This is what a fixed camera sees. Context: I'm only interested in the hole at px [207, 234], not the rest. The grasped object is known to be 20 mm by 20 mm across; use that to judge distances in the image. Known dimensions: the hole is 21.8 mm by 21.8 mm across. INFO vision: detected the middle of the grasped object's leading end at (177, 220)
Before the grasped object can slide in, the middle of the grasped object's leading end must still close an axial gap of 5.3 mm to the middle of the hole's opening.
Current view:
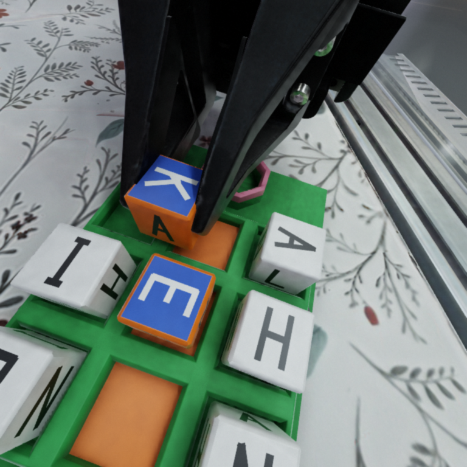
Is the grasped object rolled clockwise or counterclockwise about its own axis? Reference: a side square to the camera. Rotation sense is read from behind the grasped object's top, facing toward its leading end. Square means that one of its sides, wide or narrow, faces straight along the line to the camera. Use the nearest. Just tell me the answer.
clockwise

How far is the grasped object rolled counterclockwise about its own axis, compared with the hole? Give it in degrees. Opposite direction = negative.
-1

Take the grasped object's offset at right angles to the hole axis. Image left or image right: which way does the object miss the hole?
Image left

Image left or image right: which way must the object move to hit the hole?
Image right

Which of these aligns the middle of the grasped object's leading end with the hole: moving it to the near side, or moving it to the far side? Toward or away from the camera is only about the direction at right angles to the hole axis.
near side

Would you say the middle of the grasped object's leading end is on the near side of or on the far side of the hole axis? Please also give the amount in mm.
far side, 4 mm

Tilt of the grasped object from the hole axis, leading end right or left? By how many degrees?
right, 1 deg

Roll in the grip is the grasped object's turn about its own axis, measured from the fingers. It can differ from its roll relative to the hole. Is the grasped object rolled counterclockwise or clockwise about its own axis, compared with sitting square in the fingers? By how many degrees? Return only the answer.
clockwise, 1 deg

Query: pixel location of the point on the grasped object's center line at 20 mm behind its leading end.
(171, 183)

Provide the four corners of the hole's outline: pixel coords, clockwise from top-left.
(191, 202), (244, 221), (226, 271), (166, 250)

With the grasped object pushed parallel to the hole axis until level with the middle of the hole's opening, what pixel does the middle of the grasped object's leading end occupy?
(178, 227)

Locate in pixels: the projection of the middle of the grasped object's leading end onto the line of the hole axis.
(208, 228)

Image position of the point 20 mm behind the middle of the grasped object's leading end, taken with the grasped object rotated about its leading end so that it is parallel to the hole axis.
(172, 183)
